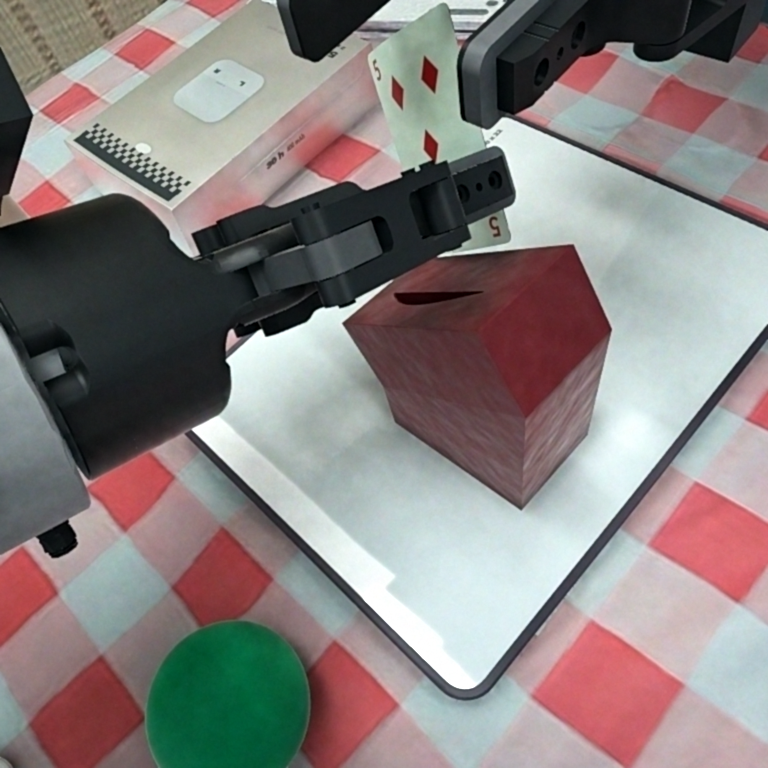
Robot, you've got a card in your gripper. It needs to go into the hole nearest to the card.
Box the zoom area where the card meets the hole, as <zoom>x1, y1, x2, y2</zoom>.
<zoom>290, 0, 680, 390</zoom>
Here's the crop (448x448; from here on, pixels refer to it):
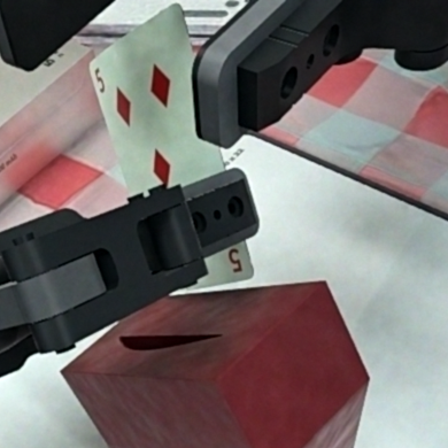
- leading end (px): [200, 287]
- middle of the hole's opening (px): [157, 343]
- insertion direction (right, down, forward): [0.50, 0.77, 0.40]
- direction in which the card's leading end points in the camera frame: [0.32, 0.91, 0.27]
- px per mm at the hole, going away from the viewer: 1.0
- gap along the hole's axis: 3.9 mm
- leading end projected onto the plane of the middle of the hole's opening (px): [205, 297]
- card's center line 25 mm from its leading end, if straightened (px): [168, 227]
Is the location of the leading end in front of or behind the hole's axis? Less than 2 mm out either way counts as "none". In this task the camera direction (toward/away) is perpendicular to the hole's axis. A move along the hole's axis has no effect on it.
behind
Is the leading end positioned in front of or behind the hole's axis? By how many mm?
17.8 mm behind
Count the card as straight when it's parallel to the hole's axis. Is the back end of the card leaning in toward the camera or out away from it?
away
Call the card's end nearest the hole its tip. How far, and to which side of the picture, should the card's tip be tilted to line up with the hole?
12° to the right
